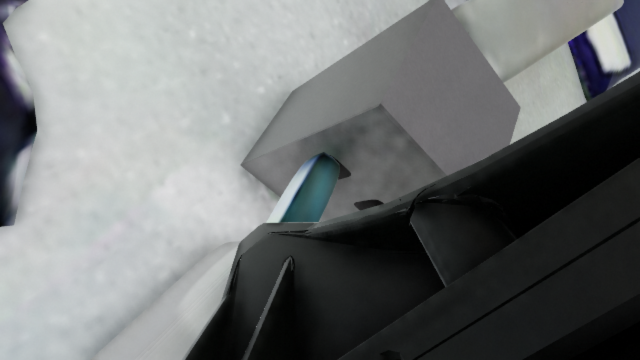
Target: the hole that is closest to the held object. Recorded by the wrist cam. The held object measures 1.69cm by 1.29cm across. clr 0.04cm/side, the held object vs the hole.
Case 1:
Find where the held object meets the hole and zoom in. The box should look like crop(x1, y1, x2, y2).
crop(250, 90, 400, 240)
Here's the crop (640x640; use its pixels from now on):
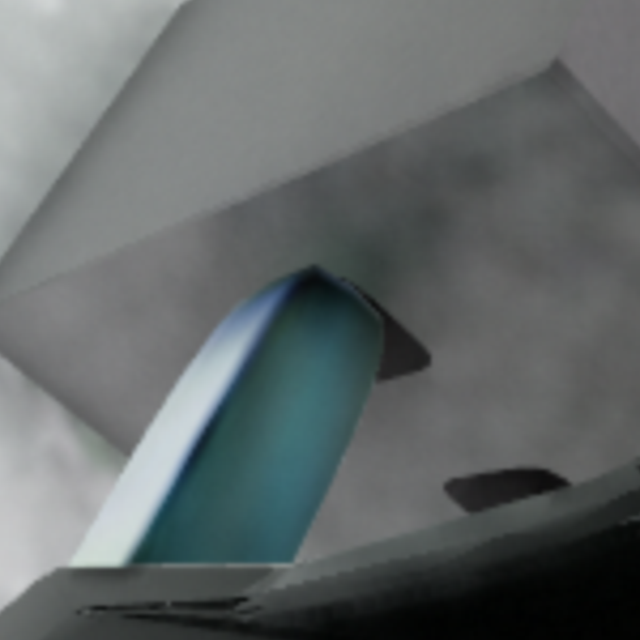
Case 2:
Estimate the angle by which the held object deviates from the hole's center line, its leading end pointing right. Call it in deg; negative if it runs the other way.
-1
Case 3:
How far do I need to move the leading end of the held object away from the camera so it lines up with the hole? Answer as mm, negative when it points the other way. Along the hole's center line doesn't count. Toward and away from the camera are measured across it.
8
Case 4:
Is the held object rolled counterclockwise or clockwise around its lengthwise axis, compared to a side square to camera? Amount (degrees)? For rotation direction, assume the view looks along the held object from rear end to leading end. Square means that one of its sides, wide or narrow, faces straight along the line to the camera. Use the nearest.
Clockwise, 20°
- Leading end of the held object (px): (325, 293)
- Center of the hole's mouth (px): (336, 335)
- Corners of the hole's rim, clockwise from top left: (232, 305), (341, 269), (446, 366), (331, 393)
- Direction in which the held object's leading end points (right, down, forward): [0.43, -0.80, 0.42]
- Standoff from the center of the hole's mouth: 1 mm
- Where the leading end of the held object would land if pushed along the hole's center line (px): (331, 283)
